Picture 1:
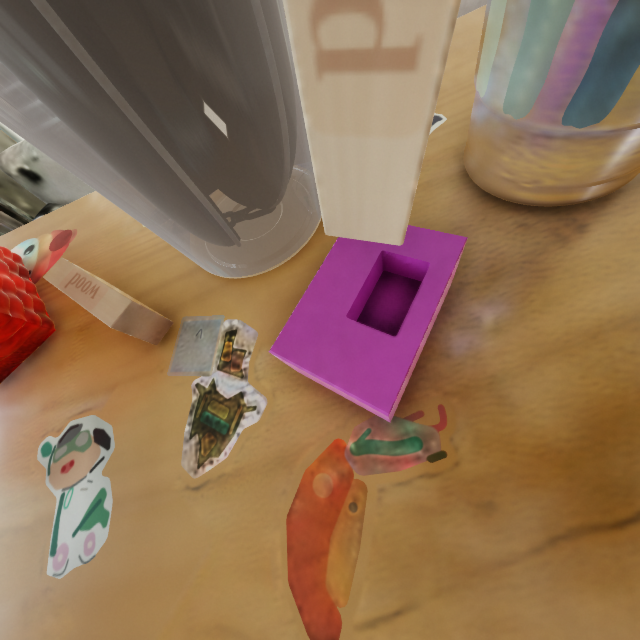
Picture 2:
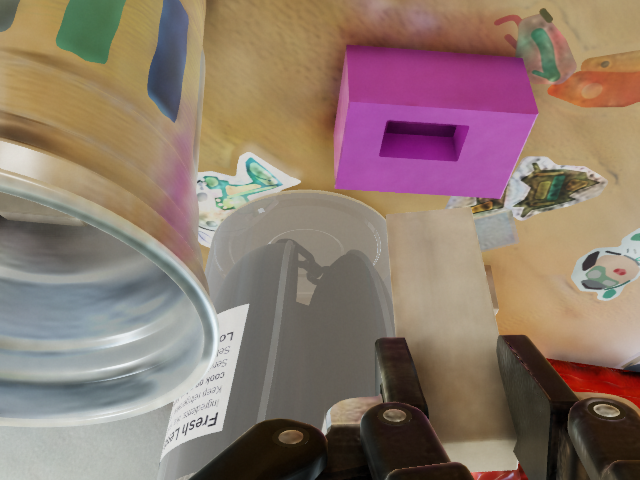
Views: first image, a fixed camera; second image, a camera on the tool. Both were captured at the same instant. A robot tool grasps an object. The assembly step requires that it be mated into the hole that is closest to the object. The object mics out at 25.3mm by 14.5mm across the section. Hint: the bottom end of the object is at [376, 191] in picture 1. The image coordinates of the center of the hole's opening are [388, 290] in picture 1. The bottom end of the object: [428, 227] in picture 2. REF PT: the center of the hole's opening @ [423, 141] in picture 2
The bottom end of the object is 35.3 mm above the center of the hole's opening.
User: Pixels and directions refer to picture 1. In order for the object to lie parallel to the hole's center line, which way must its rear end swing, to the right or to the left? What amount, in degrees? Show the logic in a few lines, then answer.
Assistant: Leading end at [376, 191]
20 mm back along its center line: [385, 60]
If it were straight, that would be at [366, 62]
The difference has a component of 19.8 px to the right
At about 8.25 px/mm, that's 19.8 / 8.25 = 2.4 mm
Its rear end leans asin(2.4 / 20) = 7° that way, so its leading end points to the left
Answer: 7 deg left
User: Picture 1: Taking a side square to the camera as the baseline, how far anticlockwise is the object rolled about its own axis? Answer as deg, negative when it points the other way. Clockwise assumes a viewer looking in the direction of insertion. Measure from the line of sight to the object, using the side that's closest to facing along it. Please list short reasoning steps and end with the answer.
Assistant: Across its leading end, its midline runs from [341, 187] to [414, 194]
Square to the camera, that would run from [340, 191] to [414, 190]
So it's rolled about 9° clockwise
Answer: -9
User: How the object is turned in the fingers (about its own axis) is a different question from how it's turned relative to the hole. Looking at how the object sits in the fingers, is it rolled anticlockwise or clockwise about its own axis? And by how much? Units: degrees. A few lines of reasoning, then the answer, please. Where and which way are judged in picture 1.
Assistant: Across its leading end, its midline runs from [341, 187] to [414, 194]
Square in the fingers, that would run from [342, 184] to [413, 198]
So it's rolled about 7° anticlockwise
Answer: 7 deg anticlockwise
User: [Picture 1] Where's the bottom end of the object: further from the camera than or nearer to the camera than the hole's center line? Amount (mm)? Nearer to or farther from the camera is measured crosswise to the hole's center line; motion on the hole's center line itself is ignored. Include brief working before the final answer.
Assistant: Picture 1: leading end at [376, 191], hole at [388, 290]
Picture 2: leading end at [428, 227], hole at [423, 141]
Let g be the gap along the axis, d the offset away from picture 1's camera, and s the offset to the right in picture 1
s ≈ -1.2 mm
In picture 1 it looks 19.7 mm out along the axis: 0.51 g + 0.86 d + 0.01 s = 19.7
In picture 2 it looks 25.7 mm out along the axis: 0.7 g + 0.12 d - 0.71 s = 25.7
Solving: g = 35.1 mm, d = 2.1 mm
Answer: 2.1 mm further
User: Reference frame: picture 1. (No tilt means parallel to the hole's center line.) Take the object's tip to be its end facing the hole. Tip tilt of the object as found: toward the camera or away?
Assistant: As found, the tip is tilted 2° away from the camera.
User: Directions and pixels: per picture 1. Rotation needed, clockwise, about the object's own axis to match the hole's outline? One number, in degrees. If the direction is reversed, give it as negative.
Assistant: 13
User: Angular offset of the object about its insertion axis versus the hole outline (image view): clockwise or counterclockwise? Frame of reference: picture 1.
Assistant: counterclockwise
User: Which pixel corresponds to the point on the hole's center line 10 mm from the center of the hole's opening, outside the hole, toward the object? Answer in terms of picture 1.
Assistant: [387, 271]
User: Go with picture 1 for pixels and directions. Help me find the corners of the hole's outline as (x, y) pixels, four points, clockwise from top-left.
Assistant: [381, 250], [431, 262], [395, 337], [345, 317]
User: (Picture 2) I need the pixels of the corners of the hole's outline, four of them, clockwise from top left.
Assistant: [386, 120], [469, 125], [457, 161], [378, 156]
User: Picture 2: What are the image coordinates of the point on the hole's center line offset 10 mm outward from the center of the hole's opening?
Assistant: [426, 163]
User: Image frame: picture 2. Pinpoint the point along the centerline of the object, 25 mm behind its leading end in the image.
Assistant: [437, 289]
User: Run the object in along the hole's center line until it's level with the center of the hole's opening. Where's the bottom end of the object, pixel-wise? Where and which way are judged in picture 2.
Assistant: [417, 145]
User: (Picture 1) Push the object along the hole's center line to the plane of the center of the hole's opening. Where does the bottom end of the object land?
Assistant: [383, 284]
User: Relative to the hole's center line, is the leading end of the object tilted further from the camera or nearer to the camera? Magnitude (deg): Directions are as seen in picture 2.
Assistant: 7 deg further
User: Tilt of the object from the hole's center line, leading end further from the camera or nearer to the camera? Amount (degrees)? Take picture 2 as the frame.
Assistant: 7 deg further
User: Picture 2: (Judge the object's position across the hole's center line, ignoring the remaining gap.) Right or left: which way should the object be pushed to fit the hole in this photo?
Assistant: It should be pushed to the right.
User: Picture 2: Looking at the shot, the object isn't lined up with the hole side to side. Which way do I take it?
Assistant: Right
